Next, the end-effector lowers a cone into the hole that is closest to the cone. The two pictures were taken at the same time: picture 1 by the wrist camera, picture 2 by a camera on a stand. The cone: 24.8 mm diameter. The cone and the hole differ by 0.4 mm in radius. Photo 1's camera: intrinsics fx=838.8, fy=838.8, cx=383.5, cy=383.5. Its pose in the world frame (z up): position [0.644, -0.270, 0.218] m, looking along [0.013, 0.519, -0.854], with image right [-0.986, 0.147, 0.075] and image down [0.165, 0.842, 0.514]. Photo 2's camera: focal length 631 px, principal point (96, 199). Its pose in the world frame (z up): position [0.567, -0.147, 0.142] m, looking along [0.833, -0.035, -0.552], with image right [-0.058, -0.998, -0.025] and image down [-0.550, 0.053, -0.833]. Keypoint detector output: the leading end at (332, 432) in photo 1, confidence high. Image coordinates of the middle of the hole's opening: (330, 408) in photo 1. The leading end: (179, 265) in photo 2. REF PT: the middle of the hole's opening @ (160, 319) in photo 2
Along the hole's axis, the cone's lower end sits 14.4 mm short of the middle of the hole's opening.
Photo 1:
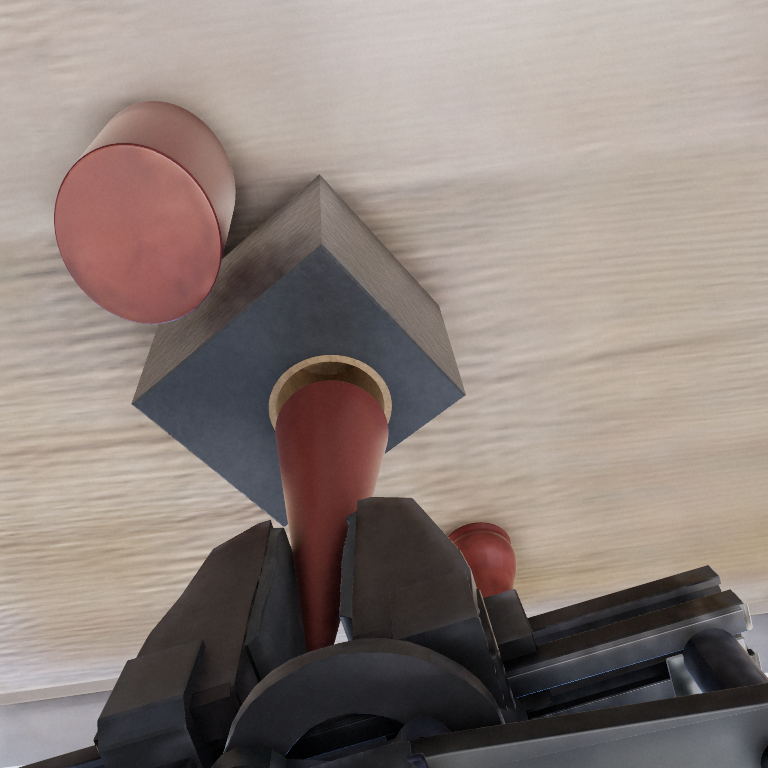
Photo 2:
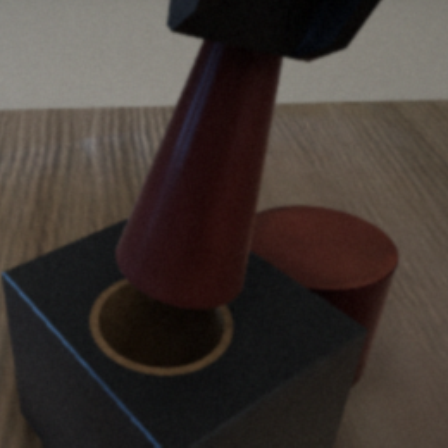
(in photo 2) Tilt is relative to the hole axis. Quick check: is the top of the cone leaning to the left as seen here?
No.

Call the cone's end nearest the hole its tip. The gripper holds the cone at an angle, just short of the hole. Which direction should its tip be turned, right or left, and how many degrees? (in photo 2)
Right, 10 degrees

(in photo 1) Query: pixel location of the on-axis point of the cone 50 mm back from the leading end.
(324, 555)

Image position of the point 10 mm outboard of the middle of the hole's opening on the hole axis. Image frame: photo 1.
(331, 432)

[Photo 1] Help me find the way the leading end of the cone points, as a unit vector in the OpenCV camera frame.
[-0.03, -0.35, 0.94]

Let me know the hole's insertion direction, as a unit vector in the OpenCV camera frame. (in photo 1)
[-0.08, -0.51, 0.85]

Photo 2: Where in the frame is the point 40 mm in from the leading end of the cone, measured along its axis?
(237, 68)

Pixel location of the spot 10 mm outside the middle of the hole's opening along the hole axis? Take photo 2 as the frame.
(162, 282)

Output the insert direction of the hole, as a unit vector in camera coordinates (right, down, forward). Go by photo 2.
[0.02, 0.83, 0.55]

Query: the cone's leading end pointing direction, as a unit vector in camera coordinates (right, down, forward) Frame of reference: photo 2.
[-0.16, 0.83, 0.53]

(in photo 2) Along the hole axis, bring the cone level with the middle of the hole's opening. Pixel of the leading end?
(175, 320)

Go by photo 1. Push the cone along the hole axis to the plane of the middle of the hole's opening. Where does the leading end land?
(330, 397)
